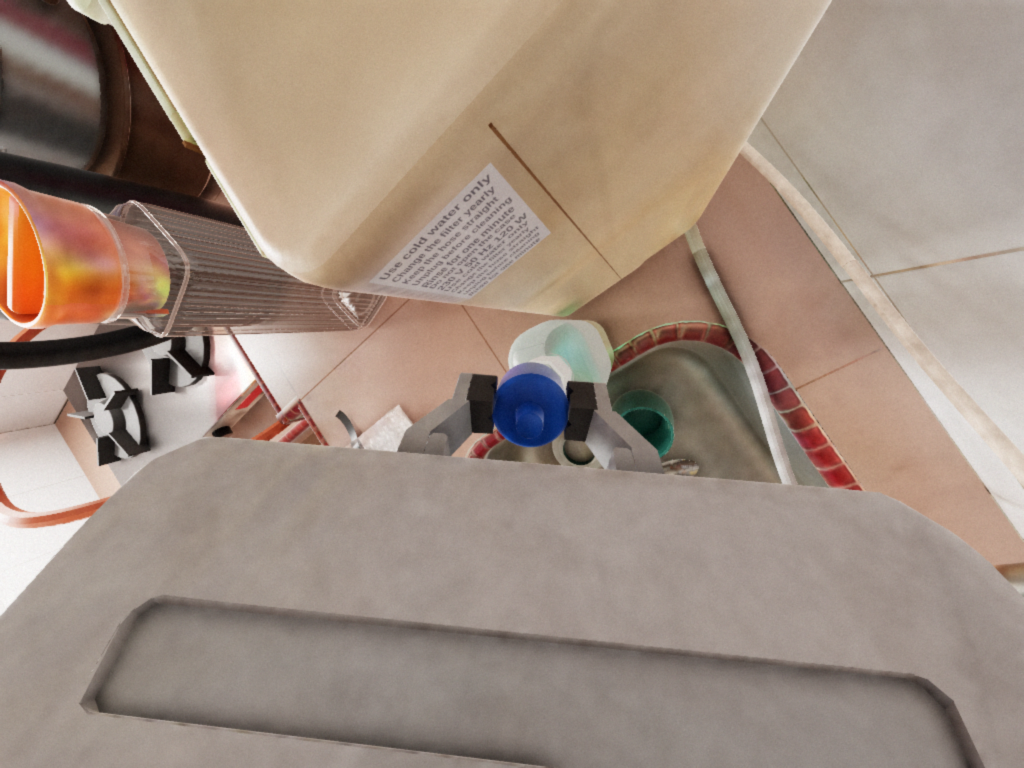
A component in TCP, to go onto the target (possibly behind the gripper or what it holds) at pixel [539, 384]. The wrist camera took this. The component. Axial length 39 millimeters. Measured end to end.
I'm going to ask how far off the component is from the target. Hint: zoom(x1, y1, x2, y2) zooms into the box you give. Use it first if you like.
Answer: zoom(450, 310, 620, 480)
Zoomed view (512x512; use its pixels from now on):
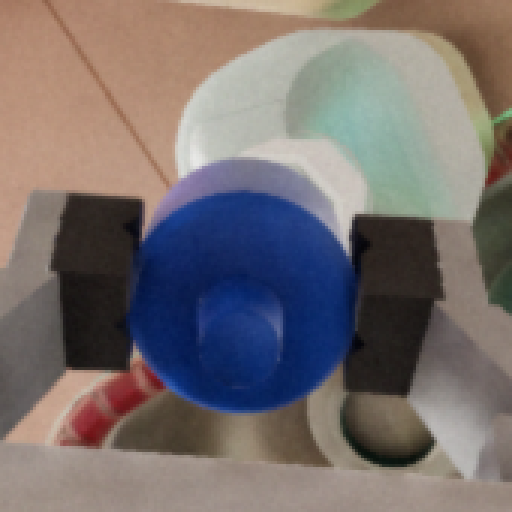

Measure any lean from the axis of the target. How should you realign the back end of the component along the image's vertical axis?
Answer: Tilt it up

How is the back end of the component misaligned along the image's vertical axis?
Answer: Tilted down

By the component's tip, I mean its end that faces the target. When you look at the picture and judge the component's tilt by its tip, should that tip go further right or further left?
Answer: The tip should go further right.

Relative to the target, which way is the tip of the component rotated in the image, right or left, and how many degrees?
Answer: Left, 15 degrees

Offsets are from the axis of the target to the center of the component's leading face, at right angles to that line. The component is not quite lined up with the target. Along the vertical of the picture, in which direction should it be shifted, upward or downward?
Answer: Upward

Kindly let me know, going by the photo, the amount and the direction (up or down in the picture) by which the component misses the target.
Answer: Down, 3 mm

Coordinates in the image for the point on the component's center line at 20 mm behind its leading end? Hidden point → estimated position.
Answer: (241, 298)

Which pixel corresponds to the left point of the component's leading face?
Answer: (145, 254)

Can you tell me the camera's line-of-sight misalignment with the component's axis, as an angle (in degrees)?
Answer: 16

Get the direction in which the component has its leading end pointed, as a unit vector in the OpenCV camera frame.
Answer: [0.07, -0.25, 0.97]

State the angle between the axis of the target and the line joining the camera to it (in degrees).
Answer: 17

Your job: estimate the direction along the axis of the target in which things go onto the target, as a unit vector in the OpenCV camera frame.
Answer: [0.32, -0.17, 0.93]

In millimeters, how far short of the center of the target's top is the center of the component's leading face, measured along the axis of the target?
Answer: 7 mm

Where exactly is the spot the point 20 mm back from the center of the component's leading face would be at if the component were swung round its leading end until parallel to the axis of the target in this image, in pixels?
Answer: (202, 285)

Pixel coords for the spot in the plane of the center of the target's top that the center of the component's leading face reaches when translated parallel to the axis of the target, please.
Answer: (256, 244)

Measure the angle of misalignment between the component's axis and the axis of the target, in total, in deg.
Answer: 15
